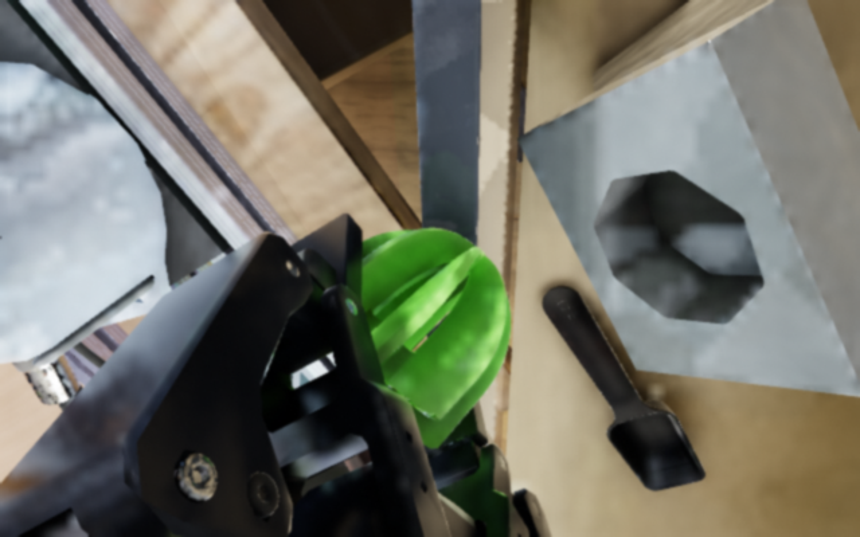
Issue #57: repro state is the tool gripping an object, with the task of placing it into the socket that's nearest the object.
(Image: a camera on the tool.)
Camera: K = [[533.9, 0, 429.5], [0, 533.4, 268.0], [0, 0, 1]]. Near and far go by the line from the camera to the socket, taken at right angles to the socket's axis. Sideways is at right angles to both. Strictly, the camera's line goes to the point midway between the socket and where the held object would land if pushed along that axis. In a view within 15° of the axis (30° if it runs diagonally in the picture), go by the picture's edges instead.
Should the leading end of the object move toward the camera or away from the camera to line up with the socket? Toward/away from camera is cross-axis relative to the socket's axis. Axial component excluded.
toward
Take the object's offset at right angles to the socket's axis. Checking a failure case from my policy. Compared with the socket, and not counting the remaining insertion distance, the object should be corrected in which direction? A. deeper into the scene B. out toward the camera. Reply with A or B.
B
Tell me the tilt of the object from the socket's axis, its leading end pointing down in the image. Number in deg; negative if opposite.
-7
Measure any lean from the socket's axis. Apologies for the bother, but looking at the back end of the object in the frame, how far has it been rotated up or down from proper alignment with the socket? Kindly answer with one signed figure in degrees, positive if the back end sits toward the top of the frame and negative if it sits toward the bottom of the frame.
-7°
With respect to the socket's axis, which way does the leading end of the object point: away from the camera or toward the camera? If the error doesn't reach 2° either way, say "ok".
toward
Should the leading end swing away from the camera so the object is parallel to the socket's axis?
yes
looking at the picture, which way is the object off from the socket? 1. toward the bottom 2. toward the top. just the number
2
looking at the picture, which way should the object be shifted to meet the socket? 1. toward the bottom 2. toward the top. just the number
1
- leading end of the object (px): [482, 256]
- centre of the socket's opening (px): [668, 251]
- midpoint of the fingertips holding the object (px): [387, 297]
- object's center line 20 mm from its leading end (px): [436, 300]
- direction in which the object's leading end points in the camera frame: [0.71, -0.67, 0.22]
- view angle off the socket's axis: 46°
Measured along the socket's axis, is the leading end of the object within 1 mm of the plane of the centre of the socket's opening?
no
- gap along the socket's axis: 54.4 mm
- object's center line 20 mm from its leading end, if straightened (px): [433, 290]
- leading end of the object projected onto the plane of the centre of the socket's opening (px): [593, 178]
